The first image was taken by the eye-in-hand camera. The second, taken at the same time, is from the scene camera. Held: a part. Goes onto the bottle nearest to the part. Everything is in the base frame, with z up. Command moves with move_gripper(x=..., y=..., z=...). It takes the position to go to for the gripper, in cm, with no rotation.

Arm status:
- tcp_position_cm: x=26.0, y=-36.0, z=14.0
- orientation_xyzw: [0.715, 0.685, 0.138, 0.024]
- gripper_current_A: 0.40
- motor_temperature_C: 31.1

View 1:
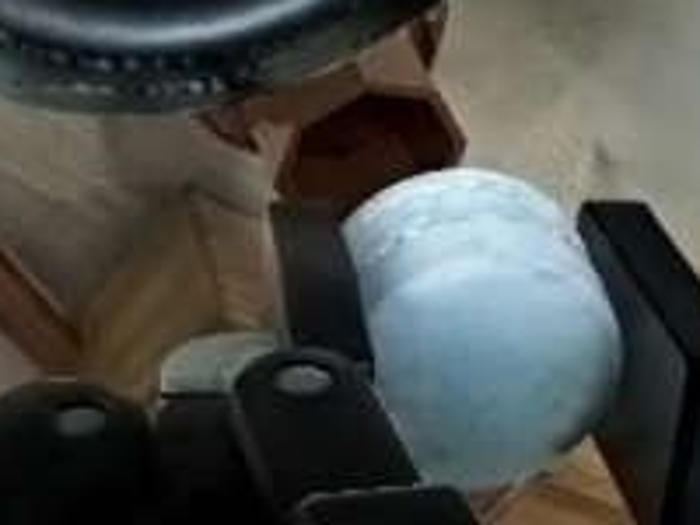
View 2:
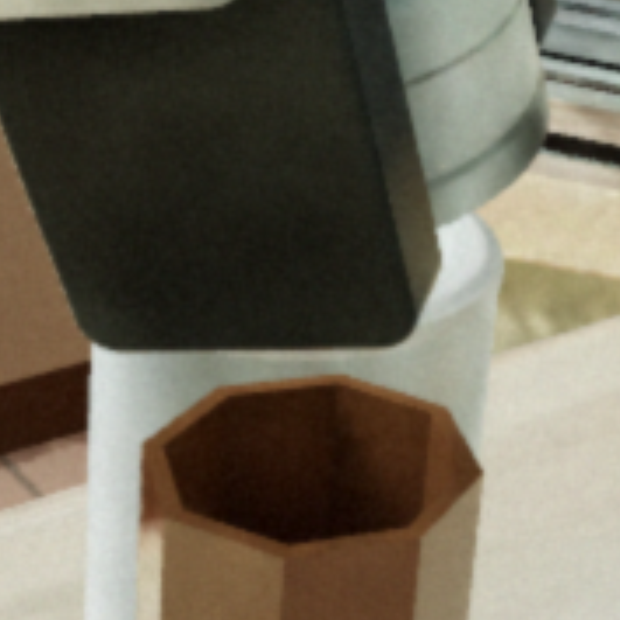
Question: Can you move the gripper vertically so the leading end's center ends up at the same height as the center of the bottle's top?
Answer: move_gripper(x=26.0, y=-36.0, z=11.5)
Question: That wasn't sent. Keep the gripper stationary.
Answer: move_gripper(x=26.0, y=-36.0, z=14.0)
